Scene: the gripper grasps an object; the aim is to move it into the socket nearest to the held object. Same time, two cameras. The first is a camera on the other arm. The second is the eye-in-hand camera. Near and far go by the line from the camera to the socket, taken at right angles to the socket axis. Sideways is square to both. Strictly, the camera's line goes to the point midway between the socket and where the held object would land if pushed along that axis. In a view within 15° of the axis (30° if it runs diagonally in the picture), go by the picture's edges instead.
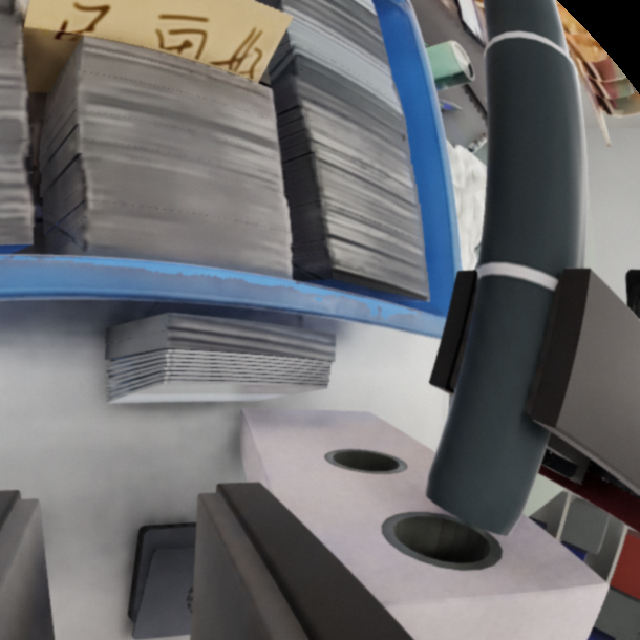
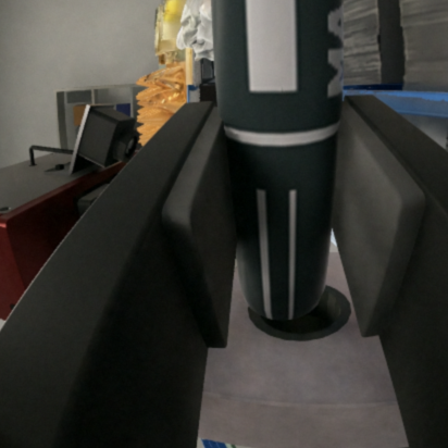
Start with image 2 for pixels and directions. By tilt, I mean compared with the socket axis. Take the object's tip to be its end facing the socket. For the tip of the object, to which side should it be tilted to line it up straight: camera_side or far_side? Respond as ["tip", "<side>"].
["tip", "camera_side"]
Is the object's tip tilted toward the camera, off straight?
No.
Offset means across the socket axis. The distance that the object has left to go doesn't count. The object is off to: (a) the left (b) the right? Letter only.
a
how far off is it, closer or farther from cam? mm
closer, 2.1 mm
